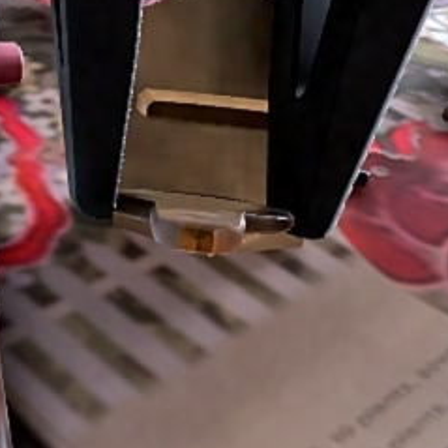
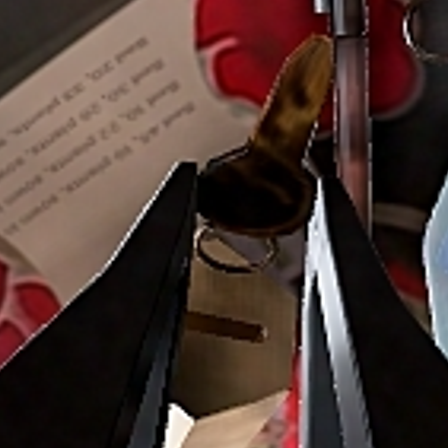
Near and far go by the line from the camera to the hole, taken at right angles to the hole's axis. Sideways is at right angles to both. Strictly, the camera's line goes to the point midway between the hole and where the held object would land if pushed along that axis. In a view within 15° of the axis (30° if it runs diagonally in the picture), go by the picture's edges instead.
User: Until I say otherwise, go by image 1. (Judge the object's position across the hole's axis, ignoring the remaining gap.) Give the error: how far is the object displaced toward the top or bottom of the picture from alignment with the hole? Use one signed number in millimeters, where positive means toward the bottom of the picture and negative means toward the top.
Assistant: +11 mm
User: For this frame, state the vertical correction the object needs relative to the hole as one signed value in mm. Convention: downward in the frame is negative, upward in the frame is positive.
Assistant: +11 mm
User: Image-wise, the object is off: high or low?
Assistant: Low
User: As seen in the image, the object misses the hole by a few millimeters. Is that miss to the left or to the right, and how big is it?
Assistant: To the left, 3 mm
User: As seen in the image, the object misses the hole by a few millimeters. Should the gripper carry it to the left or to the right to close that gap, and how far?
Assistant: To the right, 3 mm
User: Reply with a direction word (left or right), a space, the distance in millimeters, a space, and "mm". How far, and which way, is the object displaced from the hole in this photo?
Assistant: left 3 mm
